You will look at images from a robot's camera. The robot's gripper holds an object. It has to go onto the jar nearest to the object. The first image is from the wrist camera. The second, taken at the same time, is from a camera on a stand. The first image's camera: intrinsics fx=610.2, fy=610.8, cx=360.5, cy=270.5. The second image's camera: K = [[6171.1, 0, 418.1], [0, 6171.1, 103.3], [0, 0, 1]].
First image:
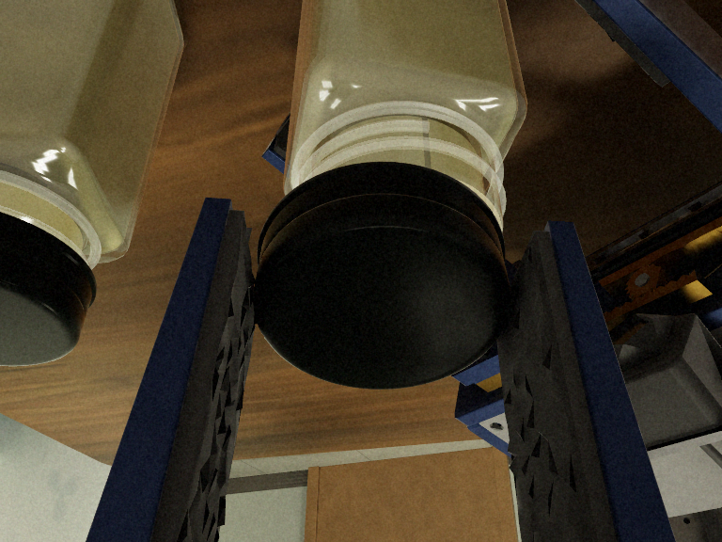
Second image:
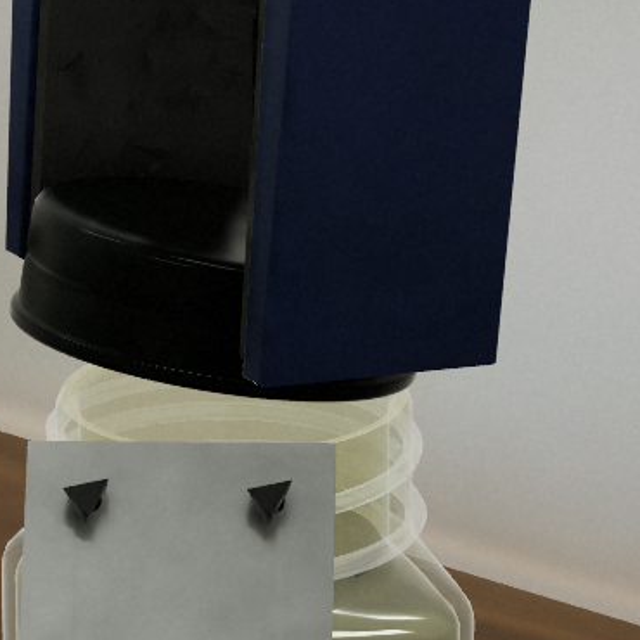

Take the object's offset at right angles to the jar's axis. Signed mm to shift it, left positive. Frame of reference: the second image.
-2.1 mm
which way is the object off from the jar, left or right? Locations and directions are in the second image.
left
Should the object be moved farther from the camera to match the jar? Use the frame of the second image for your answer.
No
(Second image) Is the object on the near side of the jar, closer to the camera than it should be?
No
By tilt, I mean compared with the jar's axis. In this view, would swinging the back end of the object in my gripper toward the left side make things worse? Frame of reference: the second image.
No
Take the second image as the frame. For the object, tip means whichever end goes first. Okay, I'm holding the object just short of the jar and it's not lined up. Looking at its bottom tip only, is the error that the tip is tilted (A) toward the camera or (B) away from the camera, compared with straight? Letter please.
A
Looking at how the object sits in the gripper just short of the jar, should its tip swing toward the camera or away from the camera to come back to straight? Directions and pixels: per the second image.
Its tip should swing 6° away from the camera.
